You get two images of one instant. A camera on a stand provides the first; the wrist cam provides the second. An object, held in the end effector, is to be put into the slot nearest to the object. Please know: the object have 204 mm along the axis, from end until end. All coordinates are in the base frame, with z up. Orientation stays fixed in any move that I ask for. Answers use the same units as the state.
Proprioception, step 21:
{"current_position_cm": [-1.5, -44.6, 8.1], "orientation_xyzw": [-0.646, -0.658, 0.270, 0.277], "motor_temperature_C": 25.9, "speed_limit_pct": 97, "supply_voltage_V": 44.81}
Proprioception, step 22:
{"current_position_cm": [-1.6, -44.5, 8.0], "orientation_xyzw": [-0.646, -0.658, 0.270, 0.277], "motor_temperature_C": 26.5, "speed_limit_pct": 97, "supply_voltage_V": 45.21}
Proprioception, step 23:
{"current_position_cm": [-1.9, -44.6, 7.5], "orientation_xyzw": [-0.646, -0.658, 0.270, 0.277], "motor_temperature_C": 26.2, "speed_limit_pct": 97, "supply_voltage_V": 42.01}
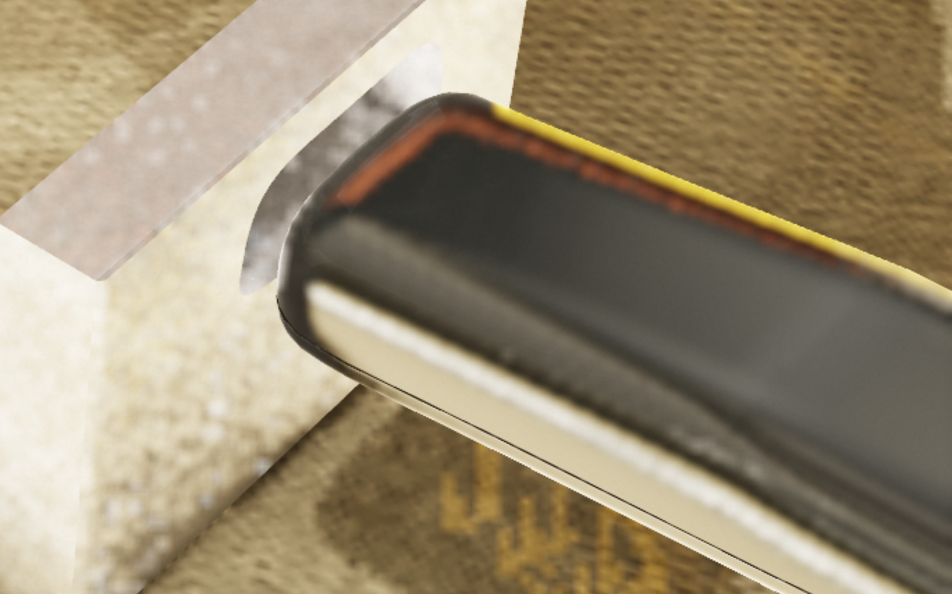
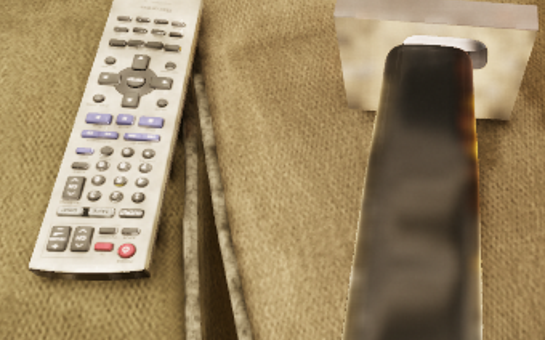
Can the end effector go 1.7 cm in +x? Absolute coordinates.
[-0.2, -44.6, 7.5]
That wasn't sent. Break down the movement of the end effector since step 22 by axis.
[-0.3, -0.1, -0.5]
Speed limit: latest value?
97%
